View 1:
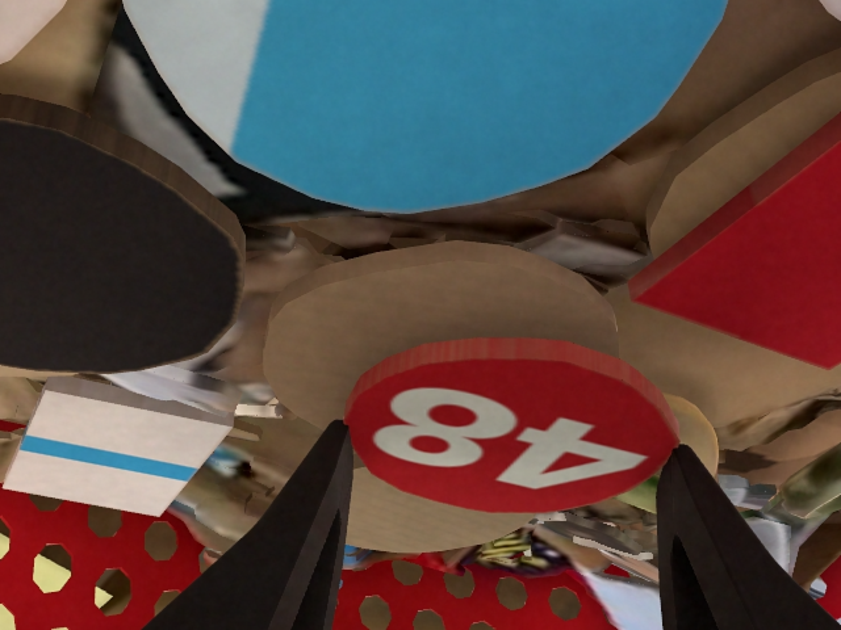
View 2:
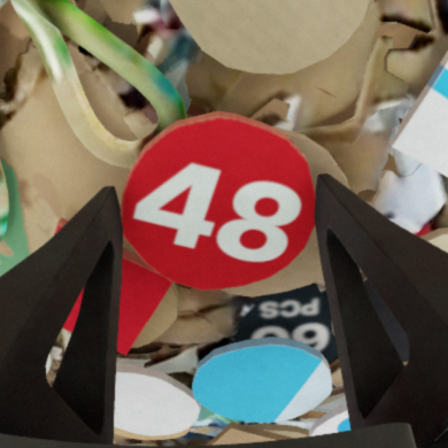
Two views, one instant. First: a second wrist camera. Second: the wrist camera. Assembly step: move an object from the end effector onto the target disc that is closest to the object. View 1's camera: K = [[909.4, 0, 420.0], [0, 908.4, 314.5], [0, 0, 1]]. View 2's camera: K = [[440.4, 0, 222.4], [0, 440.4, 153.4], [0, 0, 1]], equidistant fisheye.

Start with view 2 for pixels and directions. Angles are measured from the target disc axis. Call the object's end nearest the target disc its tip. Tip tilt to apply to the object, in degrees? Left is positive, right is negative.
-6°
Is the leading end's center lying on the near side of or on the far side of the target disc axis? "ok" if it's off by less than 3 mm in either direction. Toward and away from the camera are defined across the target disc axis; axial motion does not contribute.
near side
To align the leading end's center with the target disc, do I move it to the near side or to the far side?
far side
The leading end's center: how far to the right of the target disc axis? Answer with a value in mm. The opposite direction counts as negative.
-12.8
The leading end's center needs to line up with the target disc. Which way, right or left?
right
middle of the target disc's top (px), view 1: (436, 372)
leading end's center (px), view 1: (508, 428)
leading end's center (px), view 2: (217, 207)
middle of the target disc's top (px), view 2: (260, 223)
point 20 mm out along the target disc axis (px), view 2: (261, 264)
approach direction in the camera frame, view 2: [0.06, -0.41, 0.91]
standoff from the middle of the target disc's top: 5.9 mm
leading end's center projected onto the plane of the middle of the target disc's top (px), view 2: (218, 196)
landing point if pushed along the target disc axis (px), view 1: (506, 398)
